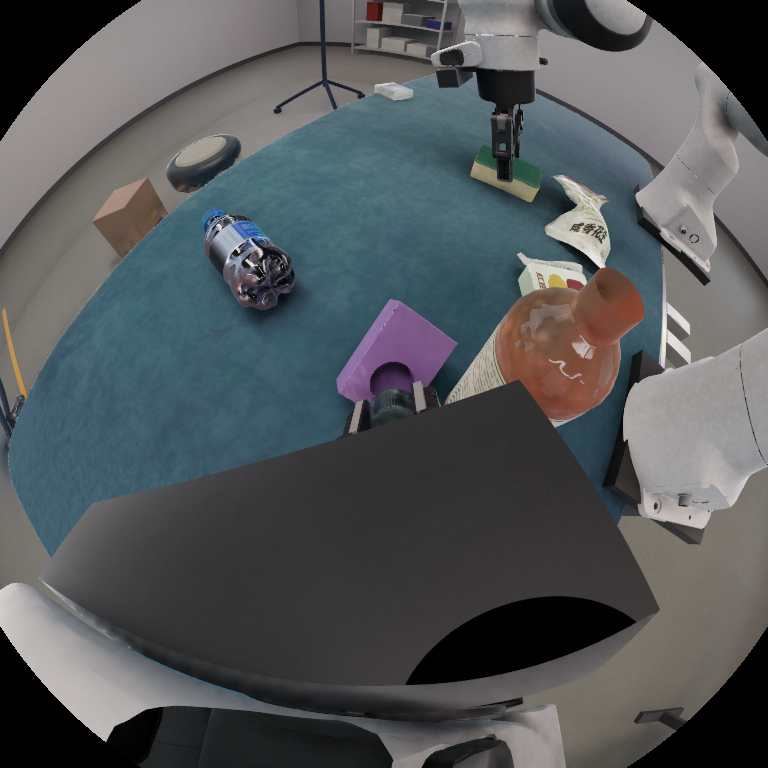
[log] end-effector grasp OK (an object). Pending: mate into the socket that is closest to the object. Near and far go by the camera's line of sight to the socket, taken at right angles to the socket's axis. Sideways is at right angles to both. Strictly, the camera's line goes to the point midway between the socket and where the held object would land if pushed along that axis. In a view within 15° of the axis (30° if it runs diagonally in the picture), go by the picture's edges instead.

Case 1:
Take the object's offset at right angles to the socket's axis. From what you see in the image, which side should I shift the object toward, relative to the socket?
The right

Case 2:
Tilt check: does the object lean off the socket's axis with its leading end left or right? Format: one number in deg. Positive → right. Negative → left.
+17

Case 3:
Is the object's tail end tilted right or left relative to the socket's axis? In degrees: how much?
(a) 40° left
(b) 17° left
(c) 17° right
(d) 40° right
b

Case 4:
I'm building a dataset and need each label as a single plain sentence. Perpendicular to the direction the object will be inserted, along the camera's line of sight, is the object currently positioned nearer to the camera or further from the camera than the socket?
It is positioned further from the camera.

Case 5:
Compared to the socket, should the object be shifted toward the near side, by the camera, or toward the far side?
Toward the near side, 5.3 mm.

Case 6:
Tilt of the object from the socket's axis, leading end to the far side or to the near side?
near side

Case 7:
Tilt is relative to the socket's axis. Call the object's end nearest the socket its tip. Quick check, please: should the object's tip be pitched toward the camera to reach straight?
No

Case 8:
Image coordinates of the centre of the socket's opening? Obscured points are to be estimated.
[392, 384]

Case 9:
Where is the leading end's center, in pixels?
[393, 406]

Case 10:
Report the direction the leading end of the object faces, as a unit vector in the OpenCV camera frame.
[-0.05, -0.64, 0.77]

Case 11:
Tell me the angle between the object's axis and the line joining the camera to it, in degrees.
44°

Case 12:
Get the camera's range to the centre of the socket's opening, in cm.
21.7 cm

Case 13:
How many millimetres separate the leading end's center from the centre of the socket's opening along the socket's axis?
21.1 mm

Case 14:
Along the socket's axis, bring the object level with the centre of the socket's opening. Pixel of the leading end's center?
[387, 395]
